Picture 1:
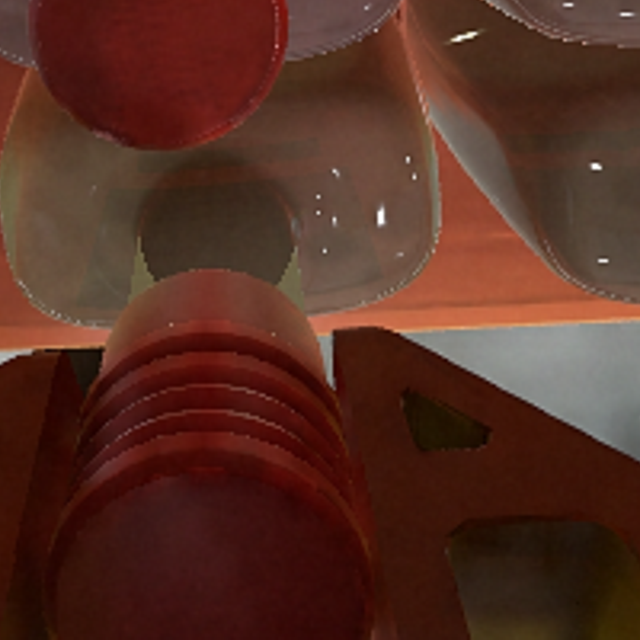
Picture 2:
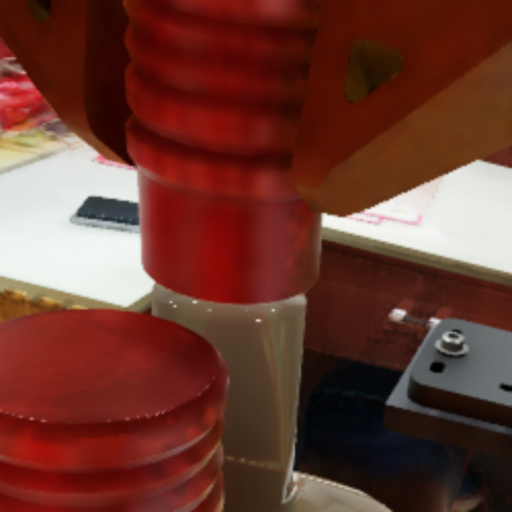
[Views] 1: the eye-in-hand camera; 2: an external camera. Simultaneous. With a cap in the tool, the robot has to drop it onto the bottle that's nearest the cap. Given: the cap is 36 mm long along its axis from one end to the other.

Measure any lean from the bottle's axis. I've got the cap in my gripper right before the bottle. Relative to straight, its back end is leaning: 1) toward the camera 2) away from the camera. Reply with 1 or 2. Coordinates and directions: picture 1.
1
